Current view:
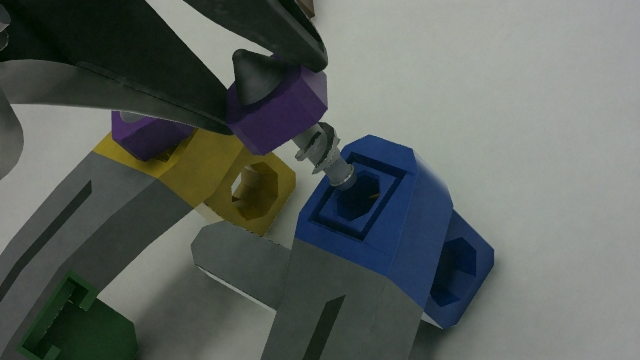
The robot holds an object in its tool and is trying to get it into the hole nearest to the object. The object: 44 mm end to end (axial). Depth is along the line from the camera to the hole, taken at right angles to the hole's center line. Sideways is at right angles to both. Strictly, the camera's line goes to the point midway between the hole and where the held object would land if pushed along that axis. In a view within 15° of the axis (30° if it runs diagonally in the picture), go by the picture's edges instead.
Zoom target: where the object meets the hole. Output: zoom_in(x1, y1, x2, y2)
zoom_in(250, 80, 430, 260)
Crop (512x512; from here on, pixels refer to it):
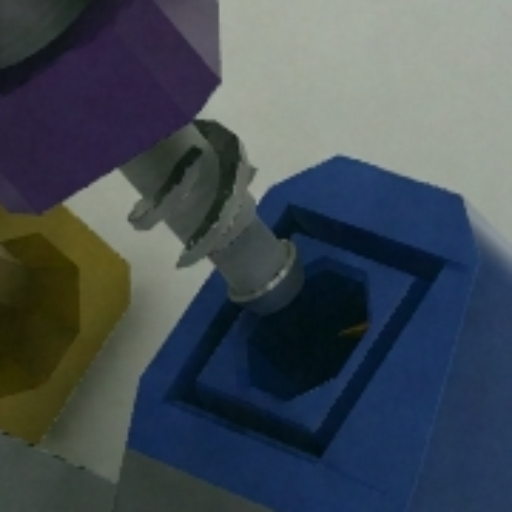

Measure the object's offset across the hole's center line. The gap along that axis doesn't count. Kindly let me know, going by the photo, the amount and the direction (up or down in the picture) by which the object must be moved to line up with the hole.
Down, 1.1 mm

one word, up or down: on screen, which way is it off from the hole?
up

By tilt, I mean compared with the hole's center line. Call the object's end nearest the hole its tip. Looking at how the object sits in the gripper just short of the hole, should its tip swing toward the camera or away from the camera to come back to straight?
Its tip should swing 13° away from the camera.

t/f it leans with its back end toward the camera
false

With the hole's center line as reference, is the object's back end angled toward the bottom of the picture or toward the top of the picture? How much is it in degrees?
6° up

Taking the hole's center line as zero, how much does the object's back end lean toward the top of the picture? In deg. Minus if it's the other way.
6

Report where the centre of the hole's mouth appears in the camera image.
(301, 330)

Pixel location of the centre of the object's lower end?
(281, 293)

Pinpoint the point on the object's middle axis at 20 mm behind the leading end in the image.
(139, 128)

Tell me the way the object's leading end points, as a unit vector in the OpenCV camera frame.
[0.58, 0.67, 0.46]

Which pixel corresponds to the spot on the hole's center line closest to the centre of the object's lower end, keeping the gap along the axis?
(292, 321)

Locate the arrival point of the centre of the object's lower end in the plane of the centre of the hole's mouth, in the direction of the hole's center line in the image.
(290, 302)

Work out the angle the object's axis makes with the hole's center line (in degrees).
14
